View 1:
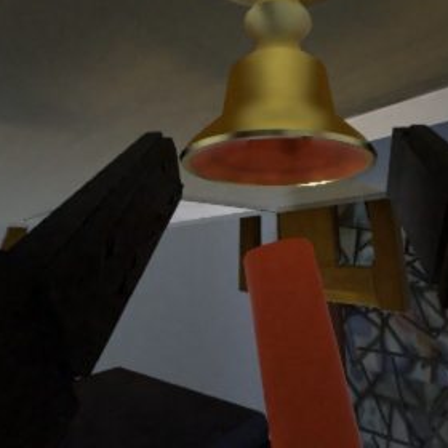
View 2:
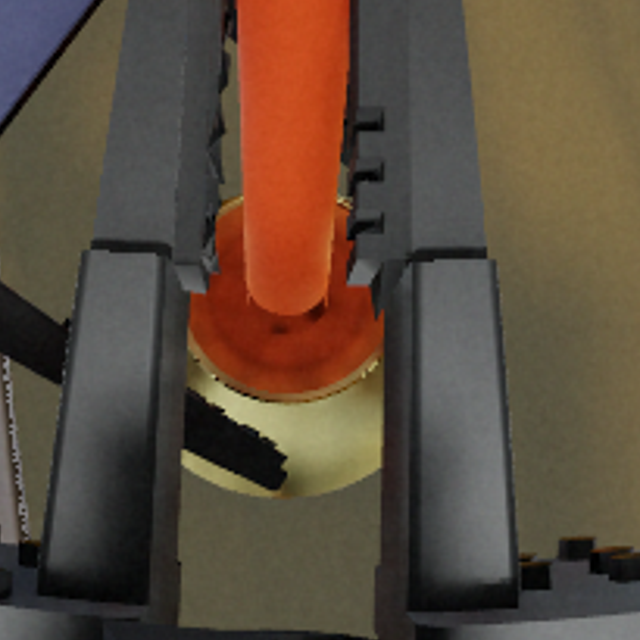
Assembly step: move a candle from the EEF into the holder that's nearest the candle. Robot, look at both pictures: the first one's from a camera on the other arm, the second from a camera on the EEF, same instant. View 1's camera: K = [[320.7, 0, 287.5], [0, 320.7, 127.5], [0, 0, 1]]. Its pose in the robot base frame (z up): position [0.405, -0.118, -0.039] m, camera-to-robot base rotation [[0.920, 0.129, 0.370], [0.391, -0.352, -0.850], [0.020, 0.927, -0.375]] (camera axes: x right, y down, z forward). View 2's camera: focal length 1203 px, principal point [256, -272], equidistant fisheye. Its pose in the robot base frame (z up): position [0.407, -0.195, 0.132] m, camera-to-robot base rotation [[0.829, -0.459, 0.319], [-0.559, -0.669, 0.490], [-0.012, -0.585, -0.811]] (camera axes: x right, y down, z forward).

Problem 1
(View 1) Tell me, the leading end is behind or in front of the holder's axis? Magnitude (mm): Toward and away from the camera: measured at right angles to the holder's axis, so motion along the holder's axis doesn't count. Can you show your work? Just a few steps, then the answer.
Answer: Leading end at [277, 247], holder at [279, 168]
Gap along the axis ≈ 13.5 mm
Pushed straight in, it lands at [276, 168]
Its miss has a component of 0.0 px toward the viewer
Scale that way ≈ 1.41 px/mm
Offset = 0.0 / 1.41 = 0.0 mm
Answer: 0.0 mm

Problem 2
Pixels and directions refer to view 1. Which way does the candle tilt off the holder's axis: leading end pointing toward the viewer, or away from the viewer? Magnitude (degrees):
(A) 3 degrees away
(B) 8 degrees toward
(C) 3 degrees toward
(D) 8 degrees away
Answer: D

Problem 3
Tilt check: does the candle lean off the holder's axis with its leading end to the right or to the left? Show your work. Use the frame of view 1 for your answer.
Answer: Leading end at [277, 247]
20 mm back along its center line: [306, 396]
If it were straight, that would be at [278, 394]
The difference has a component of 28.1 px to the right
At about 7.08 px/mm, that's 28.1 / 7.08 = 4.0 mm
Its tail end leans asin(4.0 / 20) = 12° that way, so its leading end points to the left
Answer: left
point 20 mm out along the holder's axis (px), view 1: [280, 290]
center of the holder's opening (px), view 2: [288, 292]
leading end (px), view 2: [287, 281]
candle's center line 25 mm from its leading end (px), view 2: [289, 203]
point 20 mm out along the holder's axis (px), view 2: [290, 270]
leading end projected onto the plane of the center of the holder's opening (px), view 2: [286, 295]
